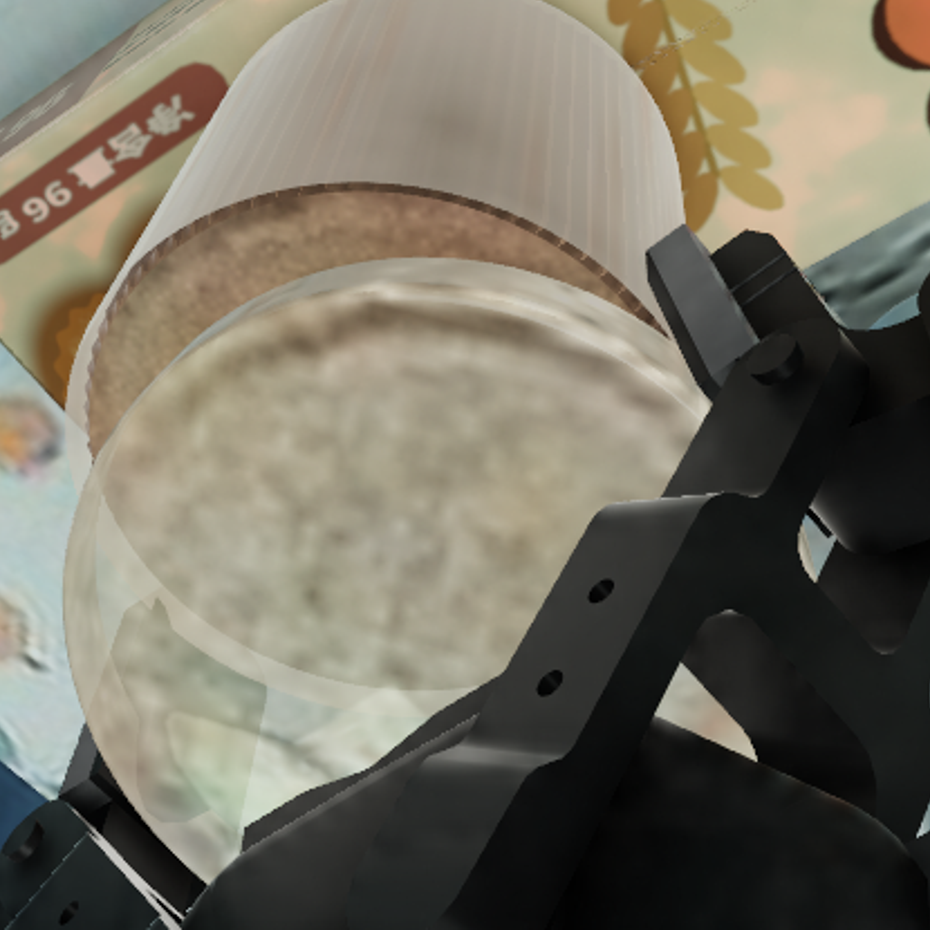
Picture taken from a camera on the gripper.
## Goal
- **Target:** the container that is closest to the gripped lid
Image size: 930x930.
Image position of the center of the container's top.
(378,464)

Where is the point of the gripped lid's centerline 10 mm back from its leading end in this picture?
(422,649)

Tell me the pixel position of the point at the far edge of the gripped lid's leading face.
(372,901)

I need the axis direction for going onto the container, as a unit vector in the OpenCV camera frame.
[0.20, -0.48, 0.85]

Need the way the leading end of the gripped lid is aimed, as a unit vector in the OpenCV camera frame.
[0.25, -0.26, 0.93]

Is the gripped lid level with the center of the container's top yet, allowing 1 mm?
no

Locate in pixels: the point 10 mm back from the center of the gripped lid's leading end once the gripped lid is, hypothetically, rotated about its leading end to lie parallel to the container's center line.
(426,668)

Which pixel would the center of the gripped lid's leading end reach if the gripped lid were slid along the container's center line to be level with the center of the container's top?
(448,515)

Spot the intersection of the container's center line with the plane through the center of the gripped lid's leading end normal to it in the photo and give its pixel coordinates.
(359,551)

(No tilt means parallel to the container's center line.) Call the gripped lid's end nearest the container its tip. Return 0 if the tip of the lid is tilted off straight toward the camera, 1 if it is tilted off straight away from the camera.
1

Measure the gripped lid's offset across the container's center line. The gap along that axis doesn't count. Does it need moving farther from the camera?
No.

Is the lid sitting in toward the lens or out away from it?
out

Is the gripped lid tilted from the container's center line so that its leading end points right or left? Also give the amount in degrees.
right, 4.2°
